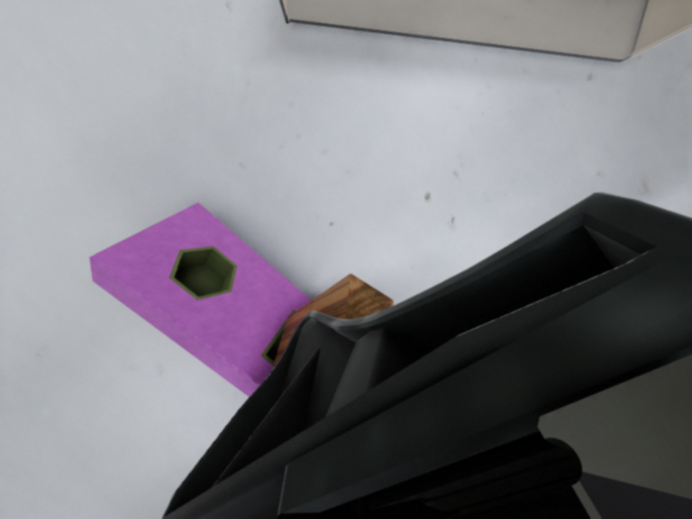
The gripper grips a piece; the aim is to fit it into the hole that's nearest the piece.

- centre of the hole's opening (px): (301, 348)
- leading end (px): (302, 348)
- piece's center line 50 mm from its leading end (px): (359, 319)
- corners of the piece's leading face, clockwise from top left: (287, 316), (325, 334), (318, 381), (272, 365)
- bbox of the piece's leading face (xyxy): [272, 316, 325, 381]
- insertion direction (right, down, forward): [-0.59, 0.48, 0.65]
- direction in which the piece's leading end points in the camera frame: [-0.64, 0.48, 0.60]
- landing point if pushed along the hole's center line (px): (301, 348)
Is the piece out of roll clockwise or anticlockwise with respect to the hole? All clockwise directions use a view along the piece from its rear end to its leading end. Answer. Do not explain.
anticlockwise
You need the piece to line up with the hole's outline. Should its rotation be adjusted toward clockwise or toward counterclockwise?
It should be adjusted toward clockwise.
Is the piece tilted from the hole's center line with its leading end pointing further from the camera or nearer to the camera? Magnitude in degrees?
nearer, 4°
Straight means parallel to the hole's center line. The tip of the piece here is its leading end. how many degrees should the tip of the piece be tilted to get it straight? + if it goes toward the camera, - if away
-4°
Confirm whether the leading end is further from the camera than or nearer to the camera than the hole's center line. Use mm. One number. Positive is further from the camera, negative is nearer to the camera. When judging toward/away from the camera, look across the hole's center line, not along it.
0.0
